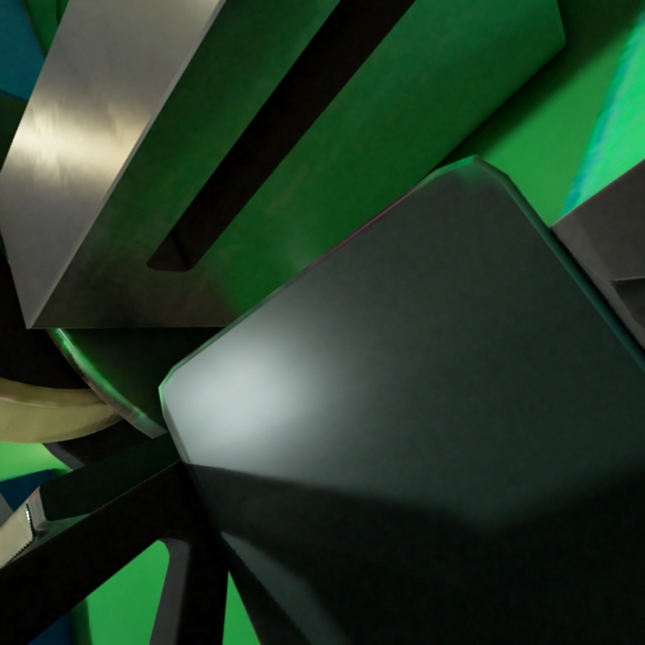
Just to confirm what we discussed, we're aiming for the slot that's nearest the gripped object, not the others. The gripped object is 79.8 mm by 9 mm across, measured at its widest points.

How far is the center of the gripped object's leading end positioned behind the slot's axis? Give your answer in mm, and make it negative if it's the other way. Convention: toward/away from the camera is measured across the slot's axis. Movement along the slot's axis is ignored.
3
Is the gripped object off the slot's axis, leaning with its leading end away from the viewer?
no
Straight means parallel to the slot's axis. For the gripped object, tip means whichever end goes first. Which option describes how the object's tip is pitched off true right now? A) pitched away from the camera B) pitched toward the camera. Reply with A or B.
B
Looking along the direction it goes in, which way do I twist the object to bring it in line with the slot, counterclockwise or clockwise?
Twist it 12° counterclockwise.
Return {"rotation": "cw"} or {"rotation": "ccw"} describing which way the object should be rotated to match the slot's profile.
{"rotation": "ccw"}
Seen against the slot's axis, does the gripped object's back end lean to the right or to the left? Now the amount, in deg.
right, 1°
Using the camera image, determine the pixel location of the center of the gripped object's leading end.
(295, 281)
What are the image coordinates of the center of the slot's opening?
(264, 146)
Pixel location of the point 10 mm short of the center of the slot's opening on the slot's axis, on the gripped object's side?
(284, 181)
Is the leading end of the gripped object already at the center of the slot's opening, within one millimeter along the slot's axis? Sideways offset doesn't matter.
no
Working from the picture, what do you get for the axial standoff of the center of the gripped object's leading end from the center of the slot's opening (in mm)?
29 mm
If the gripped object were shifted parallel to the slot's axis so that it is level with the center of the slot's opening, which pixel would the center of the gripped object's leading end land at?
(237, 174)
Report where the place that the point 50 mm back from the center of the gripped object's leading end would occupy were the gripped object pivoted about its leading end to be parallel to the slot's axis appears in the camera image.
(433, 538)
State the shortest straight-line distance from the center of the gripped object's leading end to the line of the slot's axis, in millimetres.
8 mm
